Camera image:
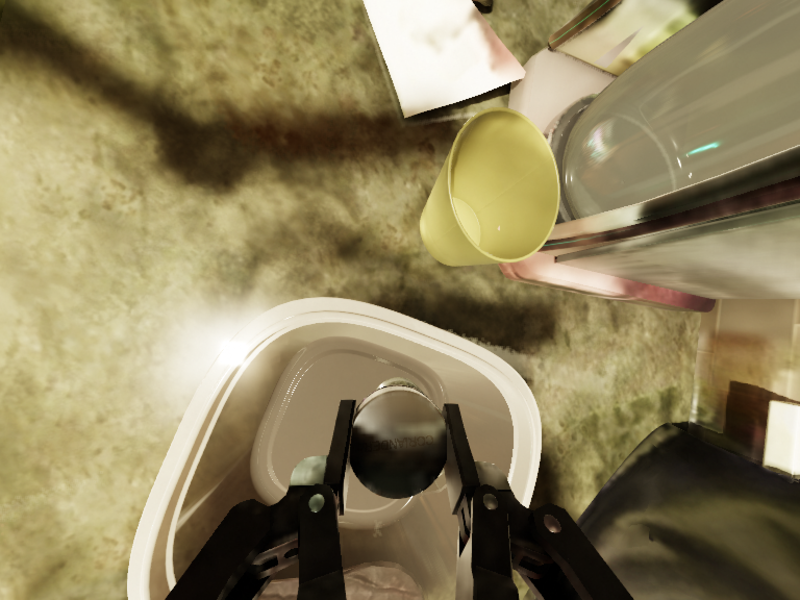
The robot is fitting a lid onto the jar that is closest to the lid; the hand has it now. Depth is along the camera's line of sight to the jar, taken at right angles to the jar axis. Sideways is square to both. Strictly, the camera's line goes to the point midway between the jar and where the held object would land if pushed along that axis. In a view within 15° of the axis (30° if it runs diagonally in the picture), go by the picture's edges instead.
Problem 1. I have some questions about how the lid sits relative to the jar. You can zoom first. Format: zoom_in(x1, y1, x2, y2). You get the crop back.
zoom_in(250, 280, 510, 540)
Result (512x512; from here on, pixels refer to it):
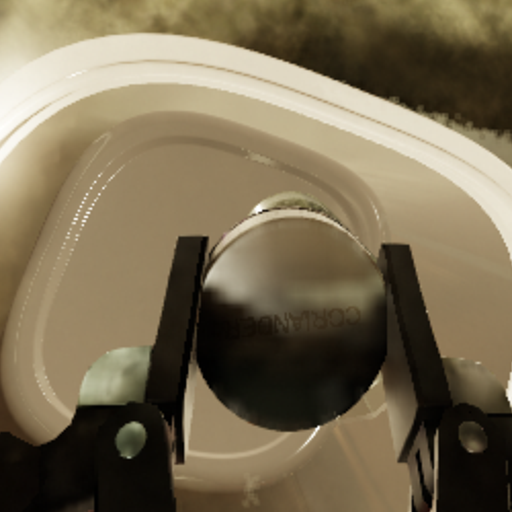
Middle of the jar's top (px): (354, 351)
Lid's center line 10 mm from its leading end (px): (291, 315)
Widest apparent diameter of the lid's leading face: 199 px
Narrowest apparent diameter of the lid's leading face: 184 px
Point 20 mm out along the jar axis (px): (382, 399)
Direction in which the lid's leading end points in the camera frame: [-0.08, 0.17, 0.98]
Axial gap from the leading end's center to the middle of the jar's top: 7.6 mm
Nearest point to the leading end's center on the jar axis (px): (363, 367)
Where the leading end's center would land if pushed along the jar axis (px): (281, 288)
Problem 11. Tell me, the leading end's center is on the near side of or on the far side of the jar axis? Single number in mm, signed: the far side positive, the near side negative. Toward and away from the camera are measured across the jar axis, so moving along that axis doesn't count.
-25.0
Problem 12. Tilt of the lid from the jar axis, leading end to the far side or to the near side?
Far side
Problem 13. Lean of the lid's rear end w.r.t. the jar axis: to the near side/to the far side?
Near side
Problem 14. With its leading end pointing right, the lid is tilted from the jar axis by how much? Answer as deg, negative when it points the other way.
3
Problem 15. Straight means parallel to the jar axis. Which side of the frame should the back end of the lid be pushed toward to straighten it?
Right
